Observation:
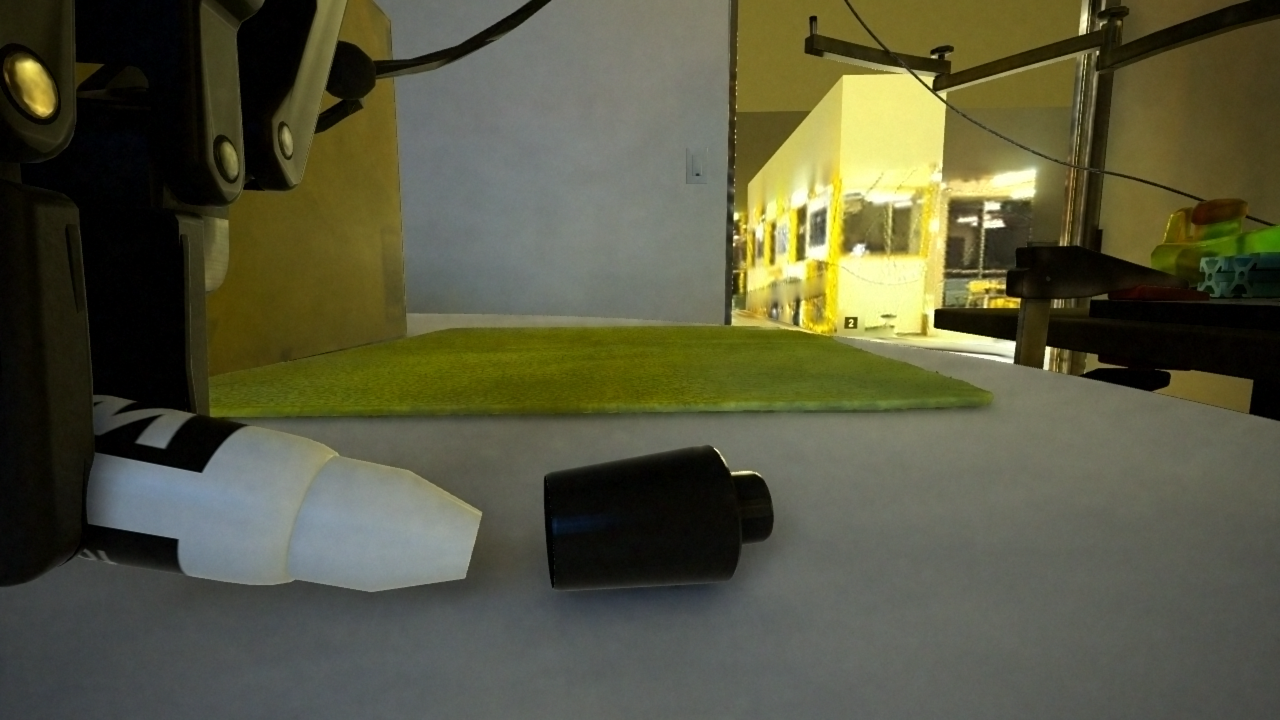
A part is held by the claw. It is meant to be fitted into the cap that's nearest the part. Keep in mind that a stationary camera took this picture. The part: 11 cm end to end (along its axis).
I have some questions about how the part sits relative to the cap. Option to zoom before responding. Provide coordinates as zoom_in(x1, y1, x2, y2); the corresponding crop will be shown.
zoom_in(170, 170, 720, 720)
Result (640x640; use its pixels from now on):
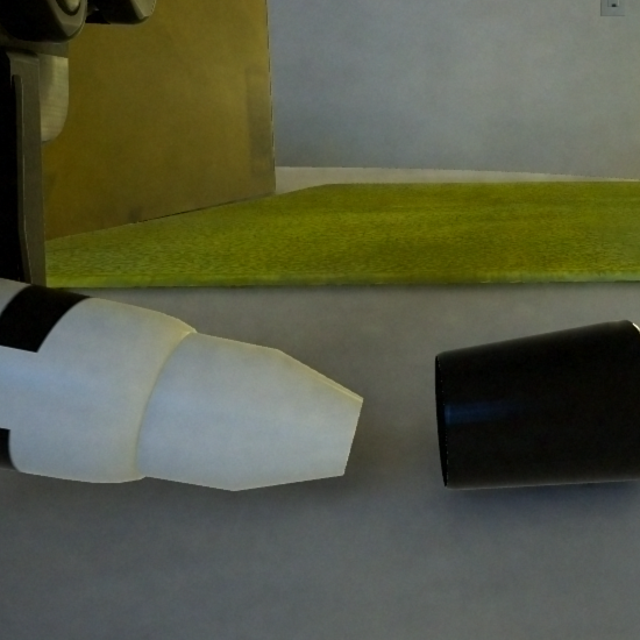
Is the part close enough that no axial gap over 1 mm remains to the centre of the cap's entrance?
no
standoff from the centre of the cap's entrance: 10 mm
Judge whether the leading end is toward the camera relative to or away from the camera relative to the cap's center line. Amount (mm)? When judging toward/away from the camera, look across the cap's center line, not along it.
toward, 3 mm
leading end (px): [353, 436]
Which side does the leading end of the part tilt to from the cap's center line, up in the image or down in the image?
down
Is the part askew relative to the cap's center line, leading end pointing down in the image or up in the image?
down
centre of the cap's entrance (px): [443, 419]
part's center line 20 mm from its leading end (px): [156, 398]
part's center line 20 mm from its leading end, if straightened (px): [146, 460]
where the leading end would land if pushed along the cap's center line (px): [445, 424]
